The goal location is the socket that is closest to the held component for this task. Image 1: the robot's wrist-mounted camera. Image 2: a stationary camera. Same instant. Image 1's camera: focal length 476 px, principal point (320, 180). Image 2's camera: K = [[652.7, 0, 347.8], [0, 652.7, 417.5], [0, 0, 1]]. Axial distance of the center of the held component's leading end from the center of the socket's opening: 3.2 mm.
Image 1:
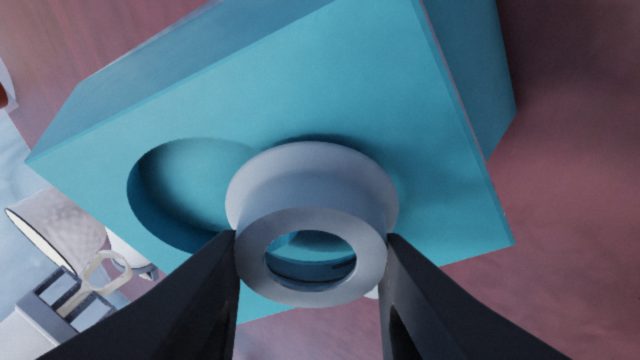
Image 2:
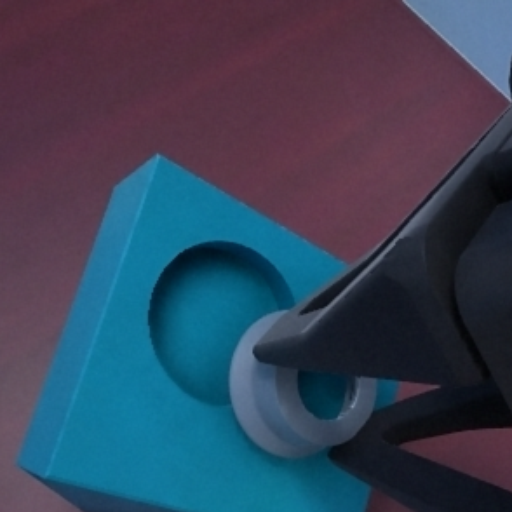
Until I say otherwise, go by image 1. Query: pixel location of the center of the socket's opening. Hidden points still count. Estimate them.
(217, 206)
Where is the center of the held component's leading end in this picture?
(312, 209)
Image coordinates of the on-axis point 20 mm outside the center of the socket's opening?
(201, 278)
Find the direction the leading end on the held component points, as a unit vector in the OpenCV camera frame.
[0.01, -0.65, 0.76]
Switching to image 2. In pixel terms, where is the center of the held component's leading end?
(293, 384)
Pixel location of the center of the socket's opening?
(229, 325)
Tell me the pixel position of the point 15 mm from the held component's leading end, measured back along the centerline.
(329, 381)
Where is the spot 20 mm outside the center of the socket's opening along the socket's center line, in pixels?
(270, 318)
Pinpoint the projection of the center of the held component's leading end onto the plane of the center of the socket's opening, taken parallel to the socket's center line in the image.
(287, 384)
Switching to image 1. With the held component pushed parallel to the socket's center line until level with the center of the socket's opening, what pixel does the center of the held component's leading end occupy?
(312, 199)
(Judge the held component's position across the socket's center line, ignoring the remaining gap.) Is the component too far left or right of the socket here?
right
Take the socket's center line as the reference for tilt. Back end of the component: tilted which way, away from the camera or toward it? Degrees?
Toward the camera, 3°
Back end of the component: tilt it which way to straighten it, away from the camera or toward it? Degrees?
Away from the camera, 3°
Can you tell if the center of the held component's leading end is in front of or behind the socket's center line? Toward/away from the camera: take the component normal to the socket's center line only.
in front
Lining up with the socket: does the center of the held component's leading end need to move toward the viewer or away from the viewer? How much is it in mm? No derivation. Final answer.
away, 6.0 mm
